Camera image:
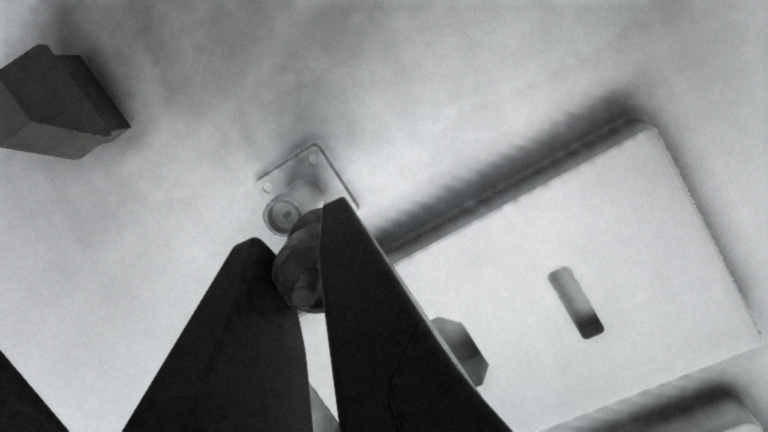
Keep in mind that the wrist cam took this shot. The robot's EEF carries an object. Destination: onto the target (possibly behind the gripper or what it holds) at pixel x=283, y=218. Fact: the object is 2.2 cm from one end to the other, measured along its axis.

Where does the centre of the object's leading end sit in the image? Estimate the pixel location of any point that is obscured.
[328, 243]
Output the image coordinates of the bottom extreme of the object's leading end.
[329, 278]
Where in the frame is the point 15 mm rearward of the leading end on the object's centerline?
[312, 277]
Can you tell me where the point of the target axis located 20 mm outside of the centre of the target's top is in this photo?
[239, 257]
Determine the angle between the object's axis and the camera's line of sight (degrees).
24
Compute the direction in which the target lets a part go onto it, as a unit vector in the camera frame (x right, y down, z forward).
[0.15, -0.30, 0.94]
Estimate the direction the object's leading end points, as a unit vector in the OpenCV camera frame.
[0.07, -0.31, 0.95]
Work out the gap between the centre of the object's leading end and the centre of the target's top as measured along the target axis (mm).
1.5
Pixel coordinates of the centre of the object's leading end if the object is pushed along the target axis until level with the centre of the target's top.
[330, 240]
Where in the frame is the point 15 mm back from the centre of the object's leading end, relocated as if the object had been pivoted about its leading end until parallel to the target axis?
[304, 275]
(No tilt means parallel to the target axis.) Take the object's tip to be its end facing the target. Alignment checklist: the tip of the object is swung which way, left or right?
left
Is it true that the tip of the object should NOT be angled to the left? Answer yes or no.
yes
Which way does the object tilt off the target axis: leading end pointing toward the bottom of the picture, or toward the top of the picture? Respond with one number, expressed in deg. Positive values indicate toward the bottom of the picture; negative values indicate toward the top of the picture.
-1
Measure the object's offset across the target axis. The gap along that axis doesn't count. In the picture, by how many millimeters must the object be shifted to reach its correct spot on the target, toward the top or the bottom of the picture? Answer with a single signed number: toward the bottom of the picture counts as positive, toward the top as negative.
-4.0 mm
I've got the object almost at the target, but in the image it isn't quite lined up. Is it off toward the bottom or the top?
bottom
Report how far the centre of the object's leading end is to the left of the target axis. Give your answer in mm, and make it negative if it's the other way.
-9.1
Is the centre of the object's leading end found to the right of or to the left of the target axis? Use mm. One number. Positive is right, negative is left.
9.1
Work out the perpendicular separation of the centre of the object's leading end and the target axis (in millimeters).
9.9
